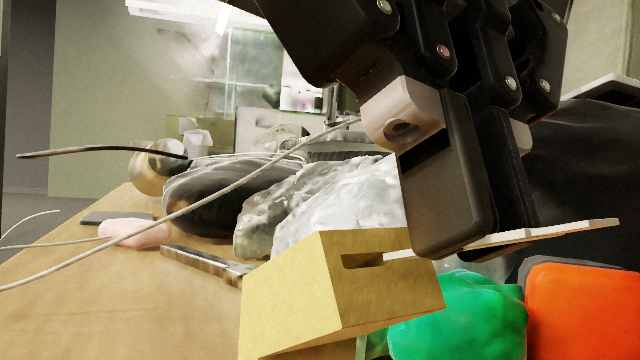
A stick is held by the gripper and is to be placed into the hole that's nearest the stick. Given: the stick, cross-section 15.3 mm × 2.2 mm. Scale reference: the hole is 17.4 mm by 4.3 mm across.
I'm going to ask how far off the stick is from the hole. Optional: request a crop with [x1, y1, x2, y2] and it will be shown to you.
[250, 20, 550, 320]
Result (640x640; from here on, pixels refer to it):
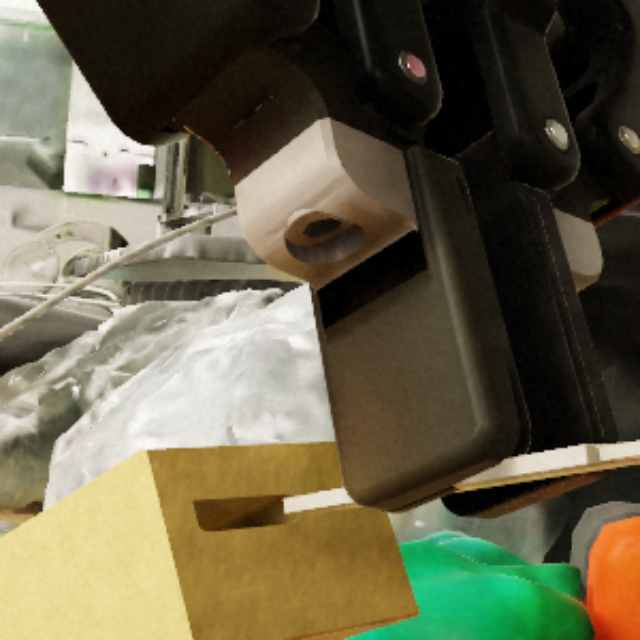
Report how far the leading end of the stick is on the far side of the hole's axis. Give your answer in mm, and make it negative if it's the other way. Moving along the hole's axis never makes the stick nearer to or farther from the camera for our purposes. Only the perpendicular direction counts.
7.8
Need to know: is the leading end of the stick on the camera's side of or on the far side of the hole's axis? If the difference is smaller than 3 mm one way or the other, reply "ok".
Far side
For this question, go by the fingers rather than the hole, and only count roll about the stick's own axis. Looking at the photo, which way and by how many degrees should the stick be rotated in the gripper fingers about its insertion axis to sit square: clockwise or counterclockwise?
clockwise, 11°
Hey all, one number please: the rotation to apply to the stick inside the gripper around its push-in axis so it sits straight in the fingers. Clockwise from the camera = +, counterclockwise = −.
11°
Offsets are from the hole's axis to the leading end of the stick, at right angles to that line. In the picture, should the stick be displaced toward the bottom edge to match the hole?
No
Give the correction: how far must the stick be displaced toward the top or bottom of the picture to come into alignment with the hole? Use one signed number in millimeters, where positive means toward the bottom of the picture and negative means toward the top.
-3.3 mm
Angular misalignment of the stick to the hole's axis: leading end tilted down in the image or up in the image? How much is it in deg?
Up, 10°
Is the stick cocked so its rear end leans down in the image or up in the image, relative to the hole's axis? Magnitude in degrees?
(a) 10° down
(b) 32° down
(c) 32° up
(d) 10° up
a
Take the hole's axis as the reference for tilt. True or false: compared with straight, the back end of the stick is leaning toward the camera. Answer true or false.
true
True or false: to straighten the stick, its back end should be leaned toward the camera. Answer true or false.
false
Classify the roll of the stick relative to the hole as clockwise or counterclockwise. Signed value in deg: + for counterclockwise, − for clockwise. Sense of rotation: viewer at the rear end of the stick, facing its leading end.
0
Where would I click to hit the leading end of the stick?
(326, 502)
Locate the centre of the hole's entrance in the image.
(247, 511)
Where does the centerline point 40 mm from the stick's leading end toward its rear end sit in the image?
(598, 457)
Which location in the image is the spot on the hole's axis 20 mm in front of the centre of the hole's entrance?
(353, 460)
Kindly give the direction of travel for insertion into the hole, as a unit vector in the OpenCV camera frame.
[-0.56, 0.42, 0.72]
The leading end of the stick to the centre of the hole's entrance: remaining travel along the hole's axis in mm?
6.1 mm
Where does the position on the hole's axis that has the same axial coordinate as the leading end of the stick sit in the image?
(277, 497)
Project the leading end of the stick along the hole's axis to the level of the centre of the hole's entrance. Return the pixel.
(295, 516)
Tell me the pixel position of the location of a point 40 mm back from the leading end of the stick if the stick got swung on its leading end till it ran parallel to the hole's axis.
(586, 383)
